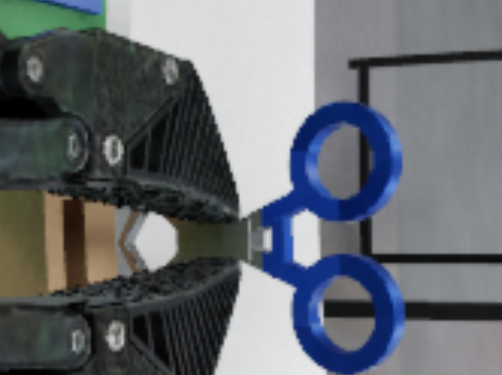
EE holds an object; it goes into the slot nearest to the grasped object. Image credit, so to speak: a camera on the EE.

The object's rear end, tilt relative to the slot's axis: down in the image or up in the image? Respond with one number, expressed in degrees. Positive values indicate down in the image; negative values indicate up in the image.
0

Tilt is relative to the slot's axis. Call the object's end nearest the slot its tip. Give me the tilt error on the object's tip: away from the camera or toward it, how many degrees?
Away from the camera, 6°

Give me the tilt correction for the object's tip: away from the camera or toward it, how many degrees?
Toward the camera, 6°

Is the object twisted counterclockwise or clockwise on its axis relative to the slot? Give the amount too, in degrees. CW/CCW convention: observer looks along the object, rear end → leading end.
clockwise, 3 degrees

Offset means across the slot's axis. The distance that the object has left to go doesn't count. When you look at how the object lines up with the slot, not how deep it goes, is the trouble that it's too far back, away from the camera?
Yes

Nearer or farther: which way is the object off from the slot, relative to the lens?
Farther

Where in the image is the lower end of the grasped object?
[122, 242]

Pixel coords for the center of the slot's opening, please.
[75, 253]

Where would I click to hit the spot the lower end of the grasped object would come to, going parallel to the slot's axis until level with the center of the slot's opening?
[115, 242]

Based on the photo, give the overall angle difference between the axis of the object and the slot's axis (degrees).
6 degrees
